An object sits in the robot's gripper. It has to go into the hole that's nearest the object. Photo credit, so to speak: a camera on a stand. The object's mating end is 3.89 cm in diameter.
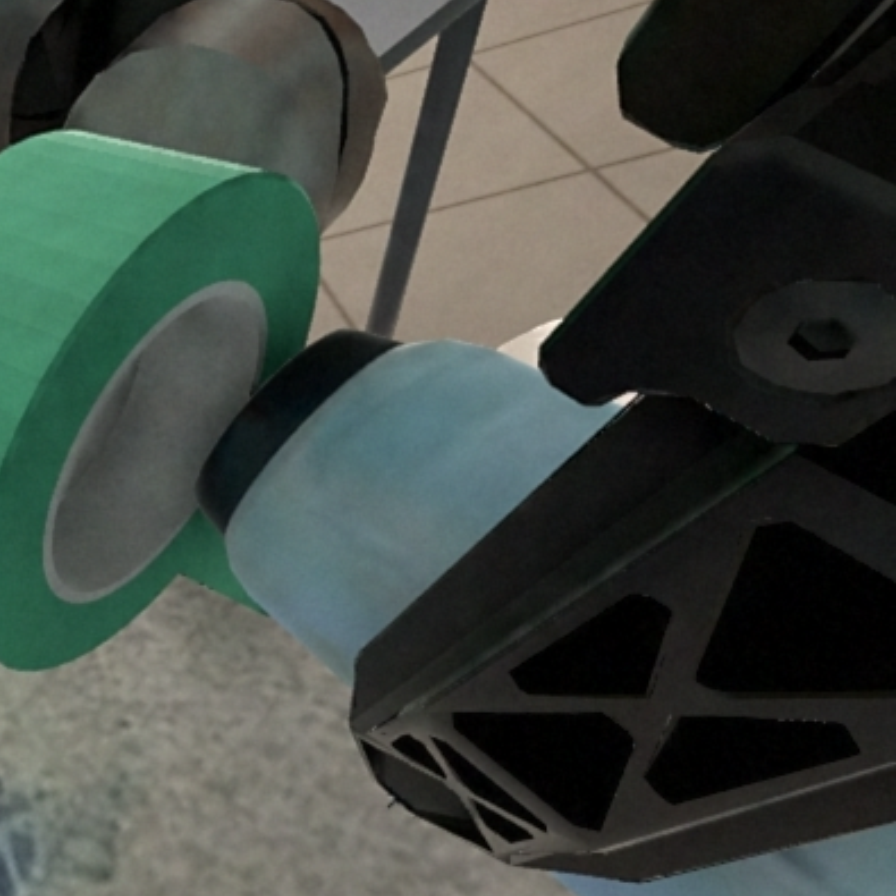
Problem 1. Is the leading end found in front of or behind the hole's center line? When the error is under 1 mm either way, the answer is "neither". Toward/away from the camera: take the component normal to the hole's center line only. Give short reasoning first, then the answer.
Leading end at (268, 419), hole at (157, 455)
Gap along the axis ≈ 2.8 mm
Pushed straight in, it lands at (248, 411)
Its miss has a component of 57.9 px away from the viewer
Scale that way ≈ 2.97 px/mm
Offset = 57.9 / 2.97 = 19.5 mm
Answer: Behind
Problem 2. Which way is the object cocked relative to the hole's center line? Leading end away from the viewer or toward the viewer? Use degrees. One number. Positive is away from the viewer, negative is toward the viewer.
-4
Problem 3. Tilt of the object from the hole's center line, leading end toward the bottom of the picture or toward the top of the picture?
Up
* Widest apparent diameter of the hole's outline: 338 px
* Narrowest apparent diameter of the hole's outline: 131 px
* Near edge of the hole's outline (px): (86, 431)
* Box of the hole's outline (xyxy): [52, 295, 258, 592]
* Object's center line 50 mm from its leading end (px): (653, 674)
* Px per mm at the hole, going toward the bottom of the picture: 8.4
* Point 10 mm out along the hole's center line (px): (231, 487)
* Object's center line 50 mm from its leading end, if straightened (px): (735, 598)
